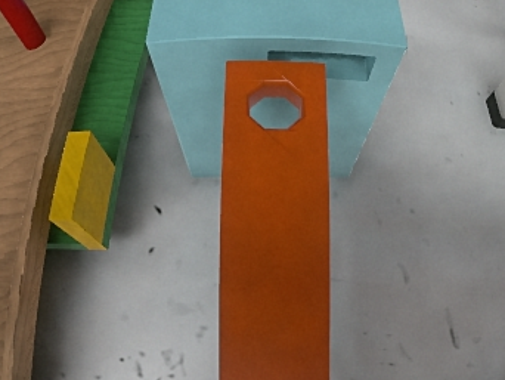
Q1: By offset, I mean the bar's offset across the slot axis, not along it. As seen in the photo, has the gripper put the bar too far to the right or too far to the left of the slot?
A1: It has put it too far to the left.

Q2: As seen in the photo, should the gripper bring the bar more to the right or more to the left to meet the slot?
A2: It should bring it more to the right.

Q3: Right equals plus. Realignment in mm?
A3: 11.4 mm

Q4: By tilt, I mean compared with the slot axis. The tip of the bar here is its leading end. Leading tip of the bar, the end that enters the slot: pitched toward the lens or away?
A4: Toward the lens

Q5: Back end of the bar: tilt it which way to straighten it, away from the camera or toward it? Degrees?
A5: Toward the camera, 5°

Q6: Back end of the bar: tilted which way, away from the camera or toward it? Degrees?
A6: Away from the camera, 5°

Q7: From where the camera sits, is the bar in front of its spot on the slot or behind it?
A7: in front

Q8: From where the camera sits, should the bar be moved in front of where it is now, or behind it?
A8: behind
